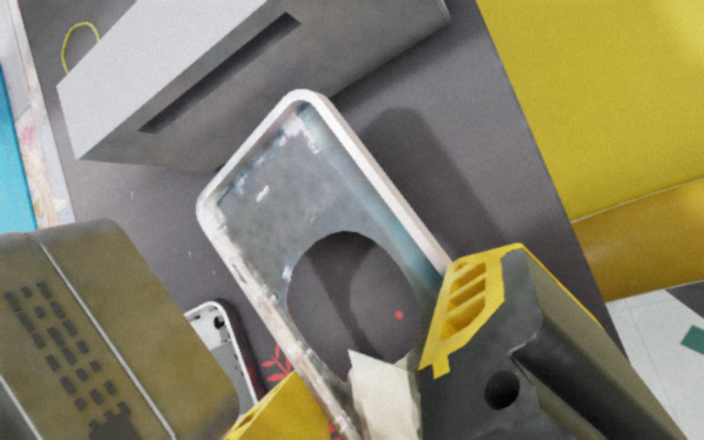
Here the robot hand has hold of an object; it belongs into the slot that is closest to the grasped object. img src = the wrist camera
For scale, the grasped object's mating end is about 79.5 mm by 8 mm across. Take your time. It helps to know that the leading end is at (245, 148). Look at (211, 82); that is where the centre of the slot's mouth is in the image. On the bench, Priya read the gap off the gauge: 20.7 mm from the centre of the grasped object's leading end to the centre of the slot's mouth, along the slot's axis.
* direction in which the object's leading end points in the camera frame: [-0.58, -0.80, 0.14]
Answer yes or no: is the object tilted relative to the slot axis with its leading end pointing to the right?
no
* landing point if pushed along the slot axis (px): (230, 103)
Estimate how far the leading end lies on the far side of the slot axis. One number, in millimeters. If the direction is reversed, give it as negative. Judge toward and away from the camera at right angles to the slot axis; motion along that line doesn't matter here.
18.4
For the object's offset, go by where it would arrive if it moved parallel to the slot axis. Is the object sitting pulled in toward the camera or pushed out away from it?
Pushed out away from the camera, 18.4 mm.
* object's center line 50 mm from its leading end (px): (315, 247)
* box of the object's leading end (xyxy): [194, 87, 304, 199]
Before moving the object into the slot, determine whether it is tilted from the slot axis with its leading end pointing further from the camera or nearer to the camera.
further
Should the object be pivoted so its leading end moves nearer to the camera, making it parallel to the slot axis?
yes
